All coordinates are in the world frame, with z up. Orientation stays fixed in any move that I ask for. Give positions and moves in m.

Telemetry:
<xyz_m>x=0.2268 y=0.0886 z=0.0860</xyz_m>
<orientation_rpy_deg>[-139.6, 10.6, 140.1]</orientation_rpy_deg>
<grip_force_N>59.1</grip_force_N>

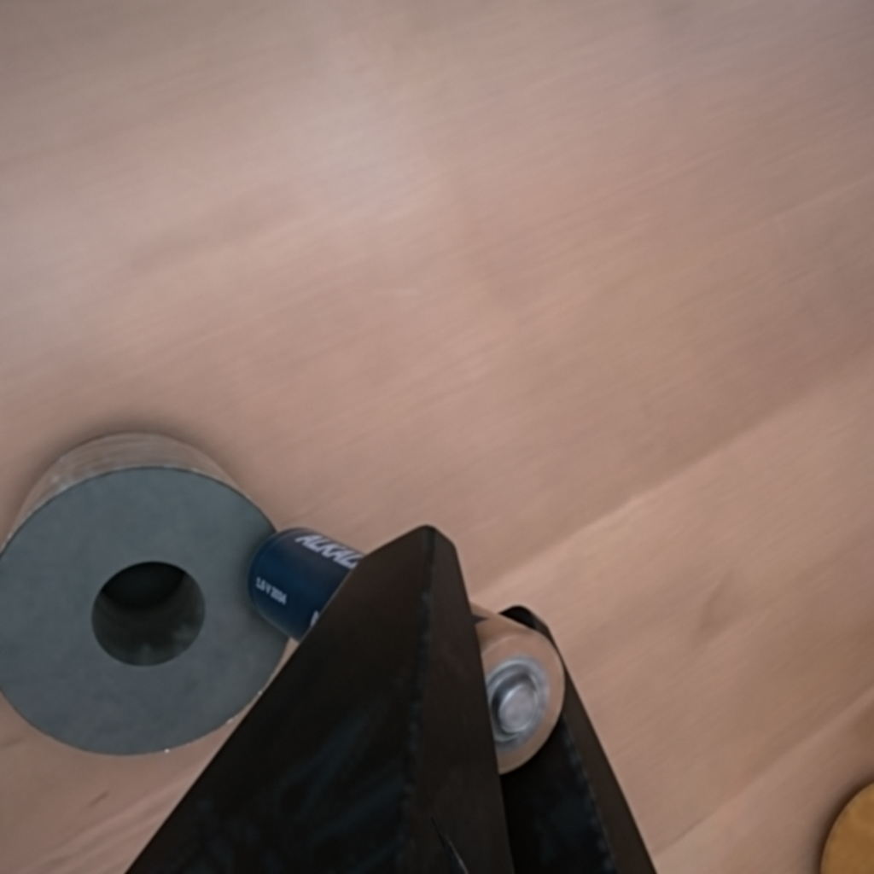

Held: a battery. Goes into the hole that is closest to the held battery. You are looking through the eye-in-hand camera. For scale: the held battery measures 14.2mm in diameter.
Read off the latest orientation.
[-139.6, 10.6, 140.1]

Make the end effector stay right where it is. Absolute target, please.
x=0.2268 y=0.0886 z=0.0860
